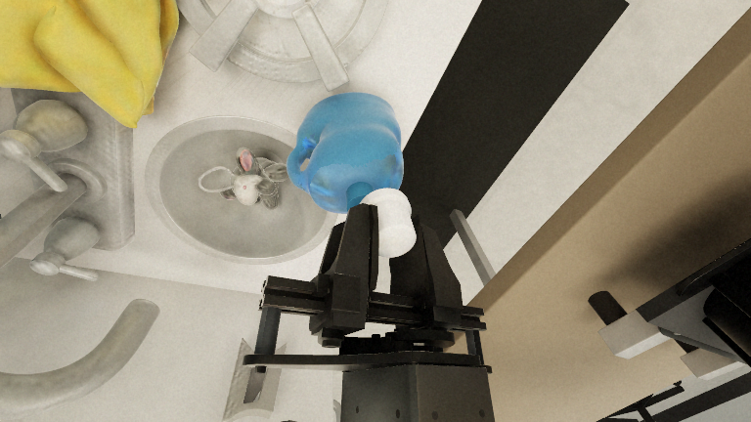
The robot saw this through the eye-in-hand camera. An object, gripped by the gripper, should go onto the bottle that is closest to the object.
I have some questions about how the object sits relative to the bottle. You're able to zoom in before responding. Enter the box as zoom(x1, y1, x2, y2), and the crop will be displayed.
zoom(310, 140, 420, 250)
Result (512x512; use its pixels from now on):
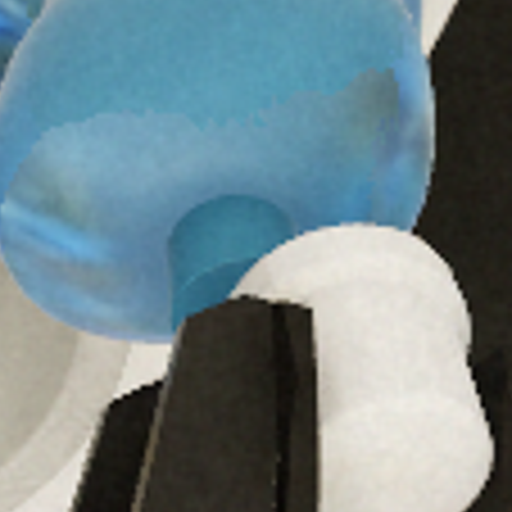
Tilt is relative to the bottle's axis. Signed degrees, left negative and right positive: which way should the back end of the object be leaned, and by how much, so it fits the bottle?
-4°
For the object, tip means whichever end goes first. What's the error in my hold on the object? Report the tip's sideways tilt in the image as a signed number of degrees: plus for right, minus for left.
-4°
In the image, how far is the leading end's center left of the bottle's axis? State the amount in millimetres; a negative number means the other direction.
-9.9
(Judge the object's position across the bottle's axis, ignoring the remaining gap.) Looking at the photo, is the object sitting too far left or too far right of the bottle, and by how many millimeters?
Too far right, 9.9 mm
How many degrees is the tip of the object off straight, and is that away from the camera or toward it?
2°, toward the camera
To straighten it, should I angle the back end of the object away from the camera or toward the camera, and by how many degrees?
Toward the camera, 2 degrees
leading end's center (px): (339, 320)
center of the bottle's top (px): (243, 318)
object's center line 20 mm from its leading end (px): (383, 453)
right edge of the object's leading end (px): (456, 293)
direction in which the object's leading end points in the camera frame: [-0.19, -0.63, 0.75]
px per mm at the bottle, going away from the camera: 7.4
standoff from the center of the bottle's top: 2.3 mm
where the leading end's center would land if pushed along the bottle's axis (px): (336, 307)
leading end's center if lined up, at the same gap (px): (245, 332)
